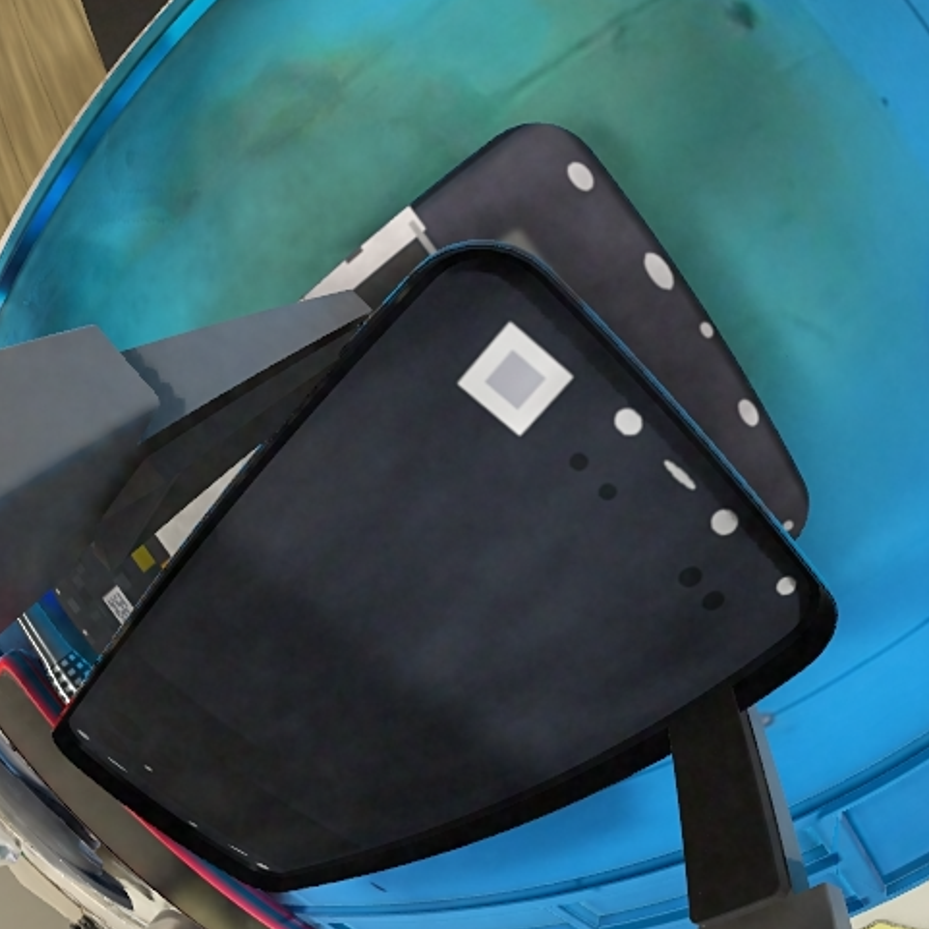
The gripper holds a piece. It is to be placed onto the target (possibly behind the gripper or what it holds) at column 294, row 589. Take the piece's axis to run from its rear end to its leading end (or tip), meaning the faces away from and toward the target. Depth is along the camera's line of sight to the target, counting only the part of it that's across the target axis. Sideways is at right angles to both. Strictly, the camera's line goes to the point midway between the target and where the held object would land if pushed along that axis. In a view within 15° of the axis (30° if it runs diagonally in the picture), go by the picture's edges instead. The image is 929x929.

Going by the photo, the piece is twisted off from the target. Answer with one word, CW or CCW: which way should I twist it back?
CW

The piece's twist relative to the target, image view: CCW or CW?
CCW

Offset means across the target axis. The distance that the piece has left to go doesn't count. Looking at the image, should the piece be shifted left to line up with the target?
Yes

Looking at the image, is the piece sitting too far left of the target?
No

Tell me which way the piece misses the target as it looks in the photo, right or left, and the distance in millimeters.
Right, 17.7 millimeters

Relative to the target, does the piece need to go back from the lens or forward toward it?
Forward toward the lens, 15.6 mm.

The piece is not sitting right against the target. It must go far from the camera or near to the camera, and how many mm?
Near to the camera, by 15.6 mm.

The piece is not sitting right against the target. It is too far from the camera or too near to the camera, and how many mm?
Too far from the camera, by 15.6 mm.

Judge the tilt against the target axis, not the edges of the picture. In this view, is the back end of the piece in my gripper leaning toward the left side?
No

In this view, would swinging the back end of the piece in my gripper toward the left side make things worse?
No

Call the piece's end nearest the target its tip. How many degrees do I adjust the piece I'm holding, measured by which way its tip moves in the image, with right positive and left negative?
7°
